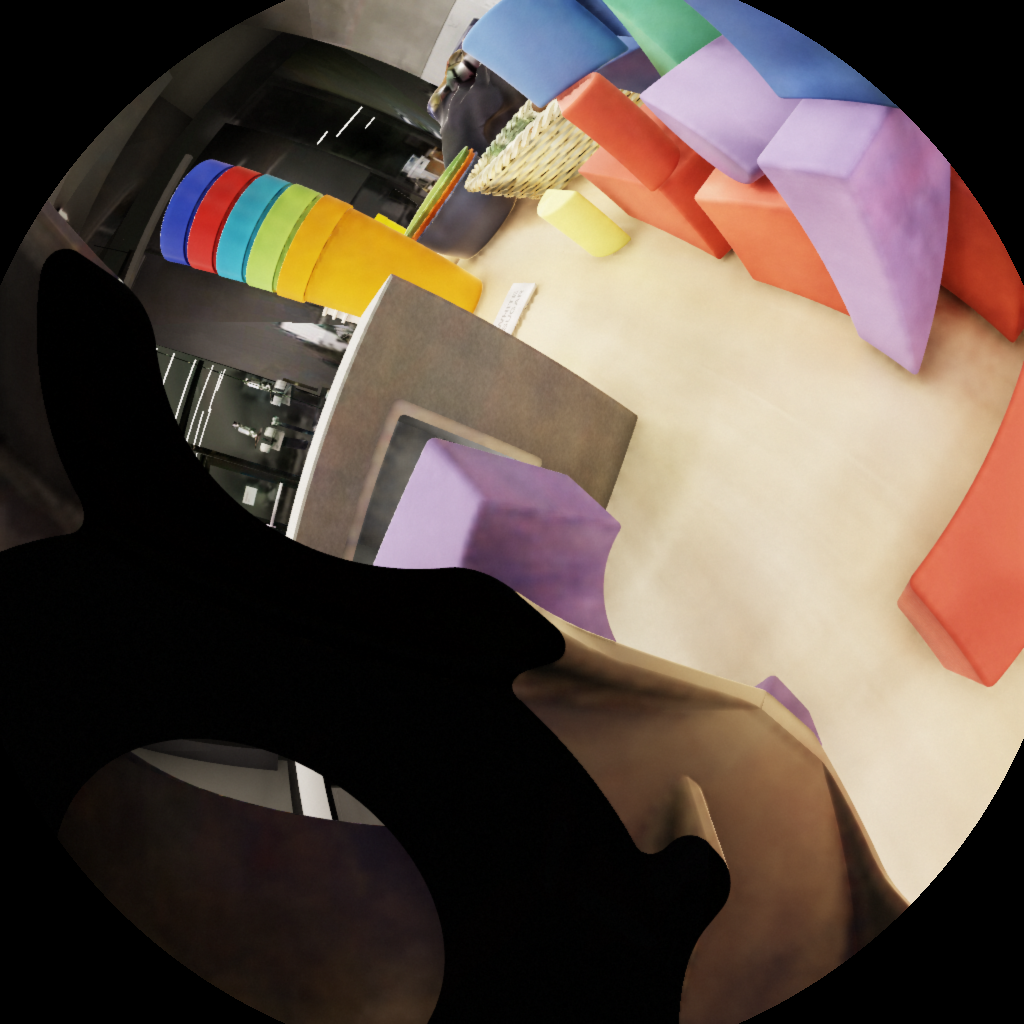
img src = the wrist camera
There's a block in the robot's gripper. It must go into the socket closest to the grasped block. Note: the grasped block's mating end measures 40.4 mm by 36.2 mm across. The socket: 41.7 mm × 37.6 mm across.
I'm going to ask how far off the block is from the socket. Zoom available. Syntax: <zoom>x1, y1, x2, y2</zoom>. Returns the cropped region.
<zoom>230, 270, 660, 700</zoom>
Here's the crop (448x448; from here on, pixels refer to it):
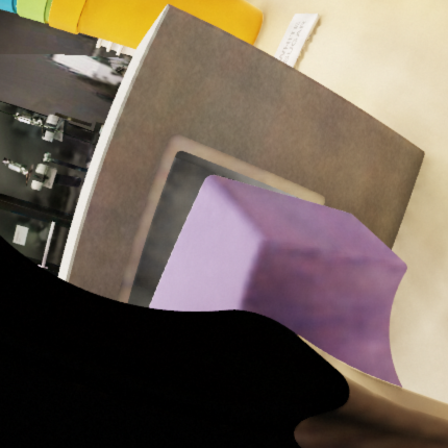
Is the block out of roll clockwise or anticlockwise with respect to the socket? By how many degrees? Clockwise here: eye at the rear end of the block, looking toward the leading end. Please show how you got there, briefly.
Across its leading end, its midline runs from (204, 348) to (291, 193)
Matched to the socket, that would run from (200, 348) to (296, 194)
So it's rolled about 4° anticlockwise
Final answer: 4 deg anticlockwise
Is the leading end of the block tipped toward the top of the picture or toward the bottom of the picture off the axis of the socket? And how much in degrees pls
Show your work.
Leading end at (242, 279)
10 mm back along its center line: (266, 314)
If it were straight, that would be at (265, 297)
The difference has a component of 20.1 px toward the bottom of the picture
At about 5.07 px/mm, that's 20.1 / 5.07 = 4.0 mm
Its rear end leans asin(4.0 / 10) = 24° that way, so its leading end points toward the top of the picture
Final answer: 24 deg up
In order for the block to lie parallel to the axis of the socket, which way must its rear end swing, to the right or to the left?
Left
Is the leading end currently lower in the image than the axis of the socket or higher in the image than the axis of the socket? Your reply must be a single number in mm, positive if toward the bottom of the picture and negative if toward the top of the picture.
-1.1
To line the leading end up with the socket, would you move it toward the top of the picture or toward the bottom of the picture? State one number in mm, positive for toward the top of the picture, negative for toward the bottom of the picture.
-1.1
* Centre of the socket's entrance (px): (221, 263)
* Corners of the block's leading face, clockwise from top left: (206, 169), (352, 211), (266, 344), (129, 350)
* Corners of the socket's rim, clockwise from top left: (177, 148), (315, 203), (259, 353), (119, 330)
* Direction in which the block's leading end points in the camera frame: [-0.52, -0.60, 0.61]
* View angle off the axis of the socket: 26 deg
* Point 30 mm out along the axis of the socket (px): (284, 312)
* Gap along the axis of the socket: 15.0 mm
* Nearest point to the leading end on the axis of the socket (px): (247, 284)
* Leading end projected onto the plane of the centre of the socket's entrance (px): (217, 259)
